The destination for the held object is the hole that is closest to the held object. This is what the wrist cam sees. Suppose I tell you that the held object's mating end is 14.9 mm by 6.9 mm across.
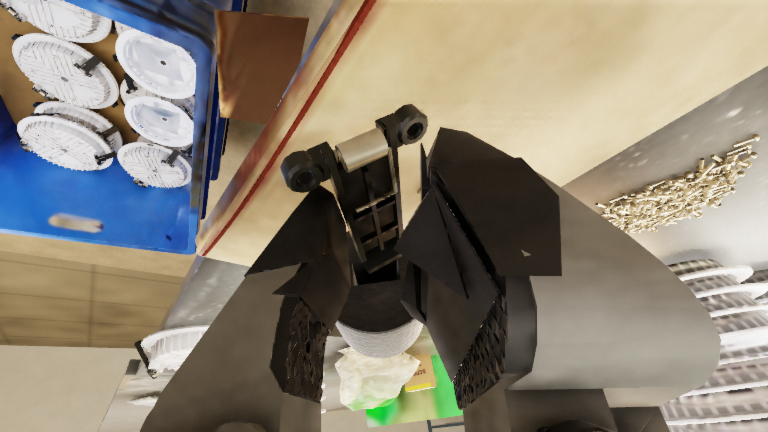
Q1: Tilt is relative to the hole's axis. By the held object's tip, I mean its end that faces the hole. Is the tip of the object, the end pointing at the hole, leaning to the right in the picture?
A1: Yes

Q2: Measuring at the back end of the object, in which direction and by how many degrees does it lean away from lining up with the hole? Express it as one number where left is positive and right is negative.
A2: +4°

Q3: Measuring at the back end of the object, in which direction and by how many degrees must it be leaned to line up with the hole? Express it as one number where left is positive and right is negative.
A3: -4°

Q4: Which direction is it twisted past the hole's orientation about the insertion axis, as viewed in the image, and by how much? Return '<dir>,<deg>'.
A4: counterclockwise,21

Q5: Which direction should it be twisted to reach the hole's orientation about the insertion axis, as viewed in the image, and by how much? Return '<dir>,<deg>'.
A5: clockwise,21

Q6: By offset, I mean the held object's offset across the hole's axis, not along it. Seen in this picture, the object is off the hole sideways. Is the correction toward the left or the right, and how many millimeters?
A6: Toward the left, 3 mm

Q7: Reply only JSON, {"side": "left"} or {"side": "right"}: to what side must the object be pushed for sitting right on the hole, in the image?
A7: {"side": "left"}

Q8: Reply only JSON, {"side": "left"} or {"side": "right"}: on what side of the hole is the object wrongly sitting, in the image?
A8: {"side": "right"}

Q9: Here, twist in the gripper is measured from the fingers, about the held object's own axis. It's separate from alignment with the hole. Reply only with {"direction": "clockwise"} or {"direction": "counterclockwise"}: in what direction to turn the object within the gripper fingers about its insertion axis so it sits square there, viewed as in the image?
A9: {"direction": "clockwise"}

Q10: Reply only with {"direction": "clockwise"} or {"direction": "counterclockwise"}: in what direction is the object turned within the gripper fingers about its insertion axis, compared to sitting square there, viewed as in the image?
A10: {"direction": "counterclockwise"}

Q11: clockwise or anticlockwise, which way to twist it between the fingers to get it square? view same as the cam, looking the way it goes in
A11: clockwise
